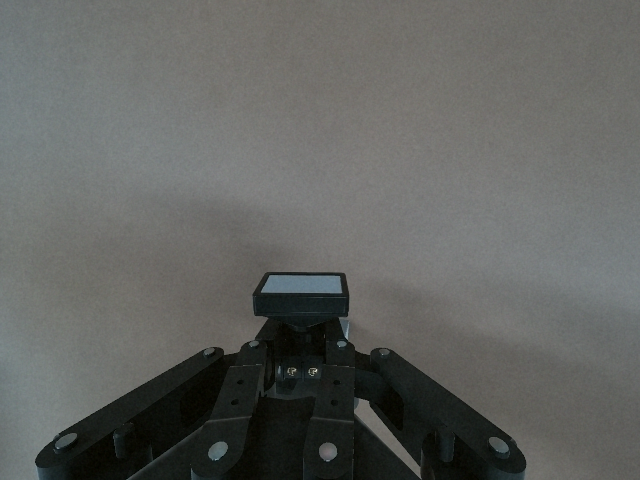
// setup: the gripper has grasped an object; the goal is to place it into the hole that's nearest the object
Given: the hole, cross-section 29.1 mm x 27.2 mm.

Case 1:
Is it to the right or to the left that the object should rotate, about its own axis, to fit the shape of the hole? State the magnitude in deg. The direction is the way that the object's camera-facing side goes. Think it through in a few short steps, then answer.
Across its leading end, its midline runs from (283, 367) to (325, 368)
Matched to the hole, that would run from (284, 364) to (325, 370)
So it's rolled about 11° to the right
=> 11 degrees left
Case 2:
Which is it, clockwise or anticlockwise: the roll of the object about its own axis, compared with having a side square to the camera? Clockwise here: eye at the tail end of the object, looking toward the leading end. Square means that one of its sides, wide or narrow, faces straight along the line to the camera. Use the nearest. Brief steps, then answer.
Across its leading end, its midline runs from (283, 367) to (325, 368)
Square to the camera, that would run from (283, 368) to (325, 366)
So it's rolled about 6° clockwise
=> clockwise
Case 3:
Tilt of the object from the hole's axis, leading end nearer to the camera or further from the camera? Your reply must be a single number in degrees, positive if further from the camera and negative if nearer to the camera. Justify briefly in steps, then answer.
If it were straight, the object would be seen about 60° from end-on
It's seen about 48° from end-on
Its tail end leans 60 - 48 = 12° nearer to the camera, so its leading end points further from the camera
=> 12
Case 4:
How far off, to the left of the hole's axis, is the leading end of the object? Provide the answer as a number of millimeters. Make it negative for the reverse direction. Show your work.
Leading end at (304, 367), hole at (274, 377)
Gap along the axis ≈ 5.7 mm
Pushed straight in, it lands at (304, 376)
Its miss has a component of 29.1 px to the right
Scale that way ≈ 1.59 px/mm
Offset = 29.1 / 1.59 = 18.3 mm
=> -18.3
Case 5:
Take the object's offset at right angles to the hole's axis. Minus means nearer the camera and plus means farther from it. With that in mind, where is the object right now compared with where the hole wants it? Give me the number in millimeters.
+2.5 mm
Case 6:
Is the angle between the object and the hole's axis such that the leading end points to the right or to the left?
right
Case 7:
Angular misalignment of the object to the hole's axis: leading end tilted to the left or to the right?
right
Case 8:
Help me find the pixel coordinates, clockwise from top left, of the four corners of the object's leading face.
(286, 354), (325, 355), (325, 382), (280, 381)
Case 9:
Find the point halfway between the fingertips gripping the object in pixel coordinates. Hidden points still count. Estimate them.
(305, 325)
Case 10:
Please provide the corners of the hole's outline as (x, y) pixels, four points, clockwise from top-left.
(262, 362), (302, 370), (290, 396), (242, 385)
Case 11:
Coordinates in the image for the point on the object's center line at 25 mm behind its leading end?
(304, 333)
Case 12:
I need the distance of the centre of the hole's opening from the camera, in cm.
18.2 cm
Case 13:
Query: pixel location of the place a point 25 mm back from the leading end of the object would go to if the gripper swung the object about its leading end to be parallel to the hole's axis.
(307, 329)
